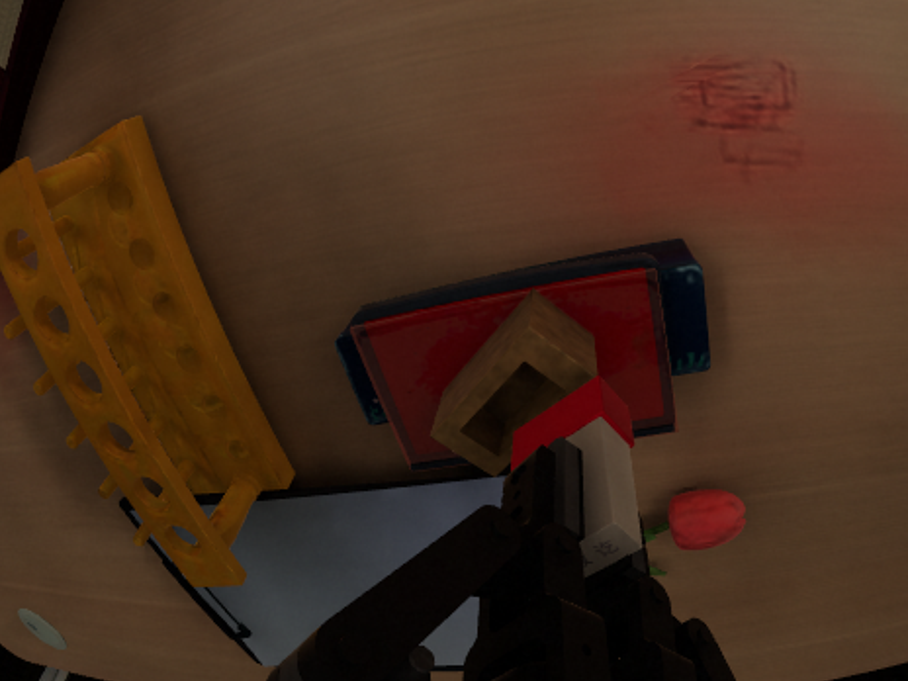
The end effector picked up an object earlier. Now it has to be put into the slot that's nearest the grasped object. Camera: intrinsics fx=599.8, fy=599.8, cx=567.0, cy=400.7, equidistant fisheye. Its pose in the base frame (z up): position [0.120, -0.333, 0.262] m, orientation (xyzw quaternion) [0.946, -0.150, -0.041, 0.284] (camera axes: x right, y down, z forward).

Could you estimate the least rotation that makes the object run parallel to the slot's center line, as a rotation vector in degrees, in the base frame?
[-1, 0, 0]
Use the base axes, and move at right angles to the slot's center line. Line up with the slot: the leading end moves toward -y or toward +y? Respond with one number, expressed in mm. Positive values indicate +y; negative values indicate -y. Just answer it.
3.2
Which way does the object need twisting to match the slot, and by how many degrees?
Counterclockwise, 11°
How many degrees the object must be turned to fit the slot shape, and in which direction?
11° counterclockwise
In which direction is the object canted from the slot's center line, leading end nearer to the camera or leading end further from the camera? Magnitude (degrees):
nearer, 1 degree
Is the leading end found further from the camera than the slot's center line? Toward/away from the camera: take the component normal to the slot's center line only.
no
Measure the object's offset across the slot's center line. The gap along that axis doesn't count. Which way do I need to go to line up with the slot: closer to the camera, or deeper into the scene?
Deeper into the scene.
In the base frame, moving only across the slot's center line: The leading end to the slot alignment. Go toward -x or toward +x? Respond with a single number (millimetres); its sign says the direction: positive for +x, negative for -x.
-21.3
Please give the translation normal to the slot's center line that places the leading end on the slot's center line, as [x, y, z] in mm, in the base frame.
[-21.3, 3.2, 0.0]
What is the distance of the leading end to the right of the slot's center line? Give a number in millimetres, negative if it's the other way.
21.0
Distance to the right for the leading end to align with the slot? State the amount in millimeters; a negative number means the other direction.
-21.0
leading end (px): [570, 419]
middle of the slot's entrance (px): [511, 411]
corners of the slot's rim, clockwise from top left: [524, 360], [566, 391], [499, 457], [459, 431]
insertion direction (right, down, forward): [-0.01, -0.55, 0.84]
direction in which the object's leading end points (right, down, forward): [-0.02, -0.57, 0.82]
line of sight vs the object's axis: 36 degrees
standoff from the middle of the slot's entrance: 10.0 mm
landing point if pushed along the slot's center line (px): [569, 403]
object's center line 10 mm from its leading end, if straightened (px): [570, 436]
